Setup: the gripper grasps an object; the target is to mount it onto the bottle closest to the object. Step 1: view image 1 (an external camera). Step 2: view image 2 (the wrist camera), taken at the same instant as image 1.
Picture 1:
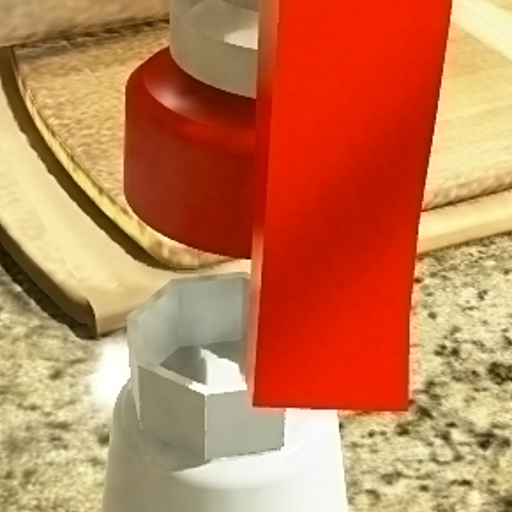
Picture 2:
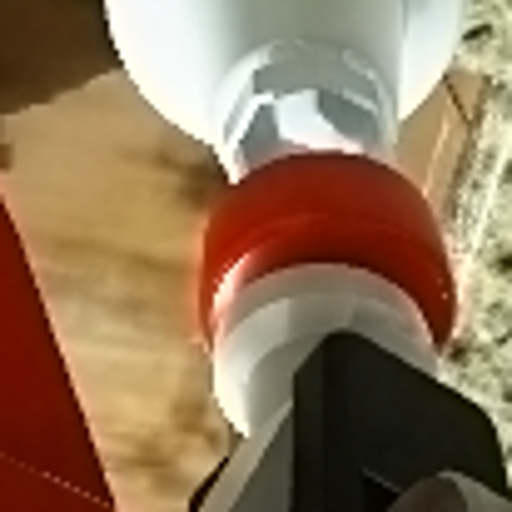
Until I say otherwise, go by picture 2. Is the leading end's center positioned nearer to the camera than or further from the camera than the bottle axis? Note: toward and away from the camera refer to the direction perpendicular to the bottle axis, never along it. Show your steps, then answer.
Picture 2: leading end at (321,253), bottle at (311,160)
Picture 1: leading end at (253,191), bottle at (225,328)
Let g be the gap along the axis, d the offset away from picture 2's camera, and s the offset to the right in picture 2
s ≈ -0.4 mm
In picture 2 it looks 13.0 mm out along the axis: 0.45 g + 0.89 d = 13.0
In picture 1 it looks 17.5 mm out along the axis: 0.79 g + 0.45 d + 0.41 s = 17.5
Solving: g = 19.7 mm, d = 4.6 mm
=> further
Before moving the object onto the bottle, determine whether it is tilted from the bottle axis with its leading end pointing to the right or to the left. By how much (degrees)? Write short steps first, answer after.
Leading end at (321,253)
10 mm back along its center line: (326,299)
If it were straight, that would be at (327,295)
The difference has a component of 1.6 px to the left
At about 7.74 px/mm, that's 1.6 / 7.74 = 0.2 mm
Its back end leans asin(0.2 / 10) = 1° that way, so its leading end points to the right
=> right, 1 degree
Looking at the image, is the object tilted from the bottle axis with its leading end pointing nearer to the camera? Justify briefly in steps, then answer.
Leading end at (321,253)
10 mm back along its center line: (326,299)
If it were straight, that would be at (327,295)
The difference has a component of 4.8 px further from the camera
At about 6.61 px/mm, that's 4.8 / 6.61 = 0.7 mm
Its back end leans asin(0.7 / 10) = 4° that way, so its leading end points nearer to the camera
=> yes
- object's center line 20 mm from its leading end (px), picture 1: (268,40)
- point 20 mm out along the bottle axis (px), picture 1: (226,201)
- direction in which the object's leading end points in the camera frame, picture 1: [-0.09, 0.80, 0.59]
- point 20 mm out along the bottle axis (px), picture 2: (320,225)
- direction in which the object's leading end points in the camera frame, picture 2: [-0.01, -0.41, 0.91]
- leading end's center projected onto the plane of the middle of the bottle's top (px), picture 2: (312,187)
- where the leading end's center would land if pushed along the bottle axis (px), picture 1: (250,314)
